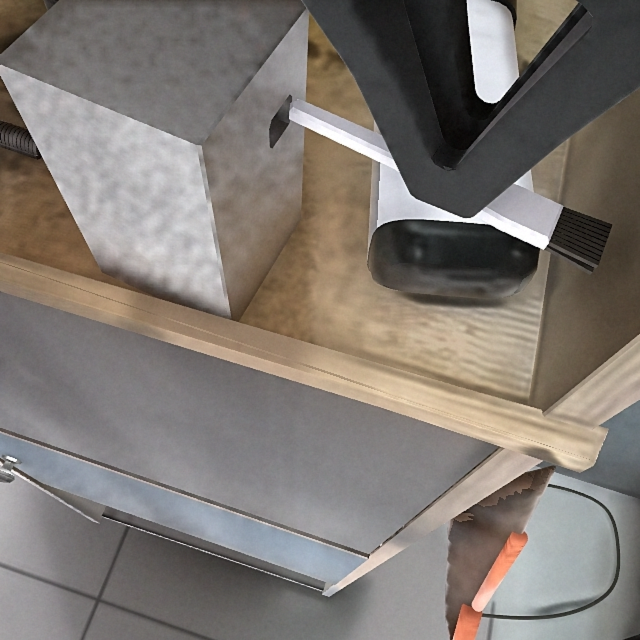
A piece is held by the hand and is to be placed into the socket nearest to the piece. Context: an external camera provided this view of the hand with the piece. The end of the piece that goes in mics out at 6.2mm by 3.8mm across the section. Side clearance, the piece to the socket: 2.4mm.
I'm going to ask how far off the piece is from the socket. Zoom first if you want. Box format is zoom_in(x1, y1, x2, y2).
zoom_in(210, 30, 430, 250)
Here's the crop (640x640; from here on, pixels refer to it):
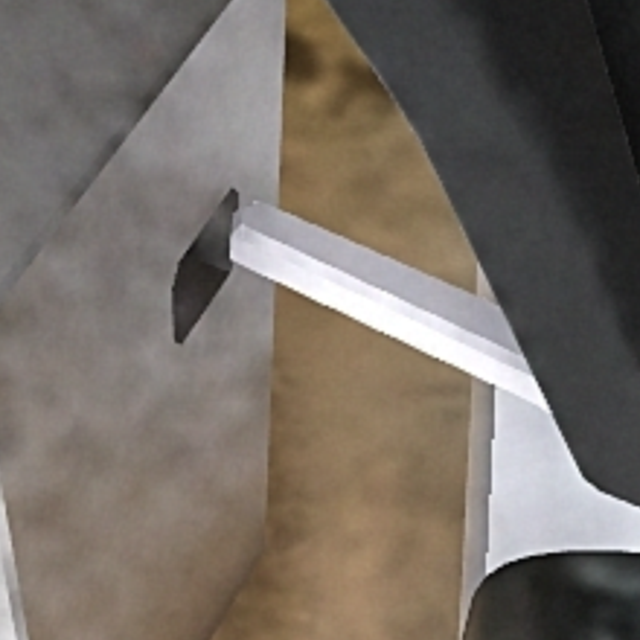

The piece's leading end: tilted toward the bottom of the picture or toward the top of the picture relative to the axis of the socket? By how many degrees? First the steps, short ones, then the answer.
Leading end at (232, 224)
20 mm back along its center line: (465, 330)
If it were straight, that would be at (470, 317)
The difference has a component of 13.9 px toward the bottom of the picture
At about 13.91 px/mm, that's 13.9 / 13.91 = 1.0 mm
Its tail end leans asin(1.0 / 20) = 3° that way, so its leading end points toward the top of the picture
So: Up, 3 degrees

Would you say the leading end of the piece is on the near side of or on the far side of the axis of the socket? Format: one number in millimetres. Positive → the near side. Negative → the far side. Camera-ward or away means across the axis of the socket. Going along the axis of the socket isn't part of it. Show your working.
Leading end at (232, 224), socket at (206, 267)
Gap along the axis ≈ 0.1 mm
Pushed straight in, it lands at (231, 224)
Its miss has a component of 10.7 px to the far side
Scale that way ≈ 4.28 px/mm
Offset = 10.7 / 4.28 = 2.5 mm
So: -2.5

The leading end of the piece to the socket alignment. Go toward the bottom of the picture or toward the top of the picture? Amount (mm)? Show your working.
Leading end at (232, 224), socket at (206, 267)
Gap along the axis ≈ 0.1 mm
Pushed straight in, it lands at (231, 224)
Its miss has a component of 49.2 px toward the top of the picture
Scale that way ≈ 13.65 px/mm
Offset = 49.2 / 13.65 = 3.6 mm
So: Down, 3.6 mm

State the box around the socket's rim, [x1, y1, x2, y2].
[171, 176, 239, 356]

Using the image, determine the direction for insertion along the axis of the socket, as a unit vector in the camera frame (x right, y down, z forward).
[-0.90, -0.40, 0.15]

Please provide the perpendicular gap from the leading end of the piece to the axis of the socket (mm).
4.4 mm
